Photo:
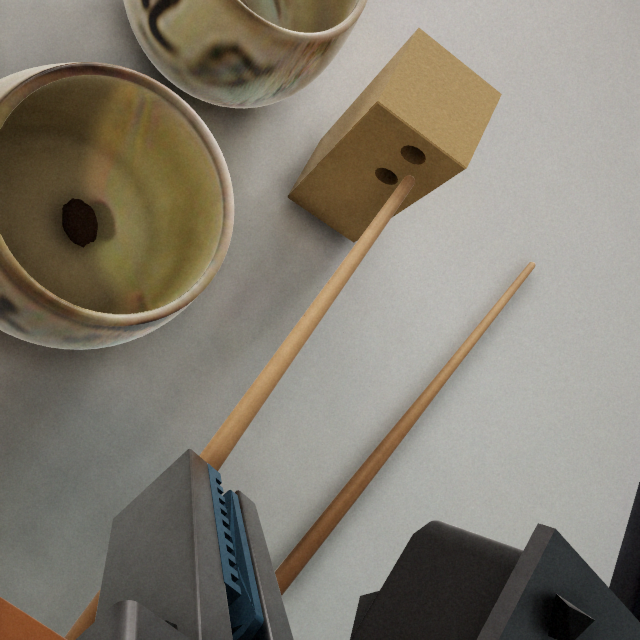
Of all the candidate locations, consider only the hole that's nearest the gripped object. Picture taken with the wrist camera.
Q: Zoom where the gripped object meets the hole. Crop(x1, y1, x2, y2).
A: crop(320, 130, 470, 280)
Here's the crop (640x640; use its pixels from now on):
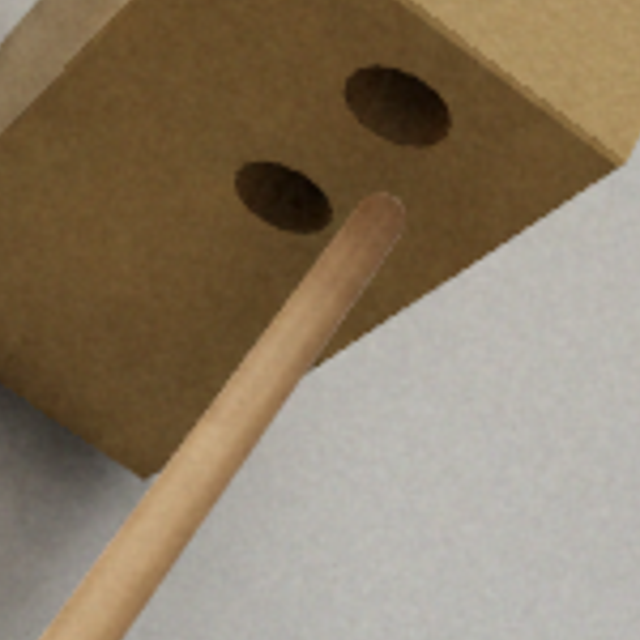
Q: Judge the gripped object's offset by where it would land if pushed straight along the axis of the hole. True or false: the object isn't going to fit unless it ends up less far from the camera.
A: True
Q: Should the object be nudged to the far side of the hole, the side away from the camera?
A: No
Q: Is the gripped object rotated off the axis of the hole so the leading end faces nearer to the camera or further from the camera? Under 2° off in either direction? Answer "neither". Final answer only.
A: further
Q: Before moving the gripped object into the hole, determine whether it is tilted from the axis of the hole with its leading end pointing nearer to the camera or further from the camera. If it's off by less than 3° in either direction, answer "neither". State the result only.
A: further
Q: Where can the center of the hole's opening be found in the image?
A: (397, 107)
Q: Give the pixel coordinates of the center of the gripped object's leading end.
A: (391, 203)
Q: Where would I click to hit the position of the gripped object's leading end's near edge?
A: (399, 188)
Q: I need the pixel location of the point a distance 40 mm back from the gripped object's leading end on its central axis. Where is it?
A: (123, 580)
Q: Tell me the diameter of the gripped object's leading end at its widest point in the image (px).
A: 51 px
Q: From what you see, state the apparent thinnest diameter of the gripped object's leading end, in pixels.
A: 34 px
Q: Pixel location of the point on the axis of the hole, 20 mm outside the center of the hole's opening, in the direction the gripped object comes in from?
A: (286, 321)
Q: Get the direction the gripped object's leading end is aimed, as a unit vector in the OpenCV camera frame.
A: [0.52, -0.73, 0.44]
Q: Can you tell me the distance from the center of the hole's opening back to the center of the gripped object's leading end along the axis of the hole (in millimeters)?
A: 4.1 mm
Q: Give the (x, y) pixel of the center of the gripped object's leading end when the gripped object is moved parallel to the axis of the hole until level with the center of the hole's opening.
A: (412, 161)
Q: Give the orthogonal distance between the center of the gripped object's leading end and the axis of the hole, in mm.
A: 5.8 mm
